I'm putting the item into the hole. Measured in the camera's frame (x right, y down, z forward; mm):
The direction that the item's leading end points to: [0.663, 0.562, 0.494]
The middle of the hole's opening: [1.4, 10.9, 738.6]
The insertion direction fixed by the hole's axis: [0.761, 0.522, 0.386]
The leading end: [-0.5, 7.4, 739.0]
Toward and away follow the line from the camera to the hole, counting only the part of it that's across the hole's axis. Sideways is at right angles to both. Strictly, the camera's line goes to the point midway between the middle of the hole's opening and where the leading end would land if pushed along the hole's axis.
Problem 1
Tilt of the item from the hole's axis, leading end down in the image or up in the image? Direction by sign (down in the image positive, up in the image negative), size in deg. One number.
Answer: 5
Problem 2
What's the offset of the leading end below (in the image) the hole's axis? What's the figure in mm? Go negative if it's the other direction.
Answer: -1.8
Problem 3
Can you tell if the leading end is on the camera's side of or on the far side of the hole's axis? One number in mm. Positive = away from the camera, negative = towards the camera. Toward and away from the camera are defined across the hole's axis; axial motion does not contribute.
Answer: 1.7
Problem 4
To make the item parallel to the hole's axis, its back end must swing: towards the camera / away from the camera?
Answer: Away
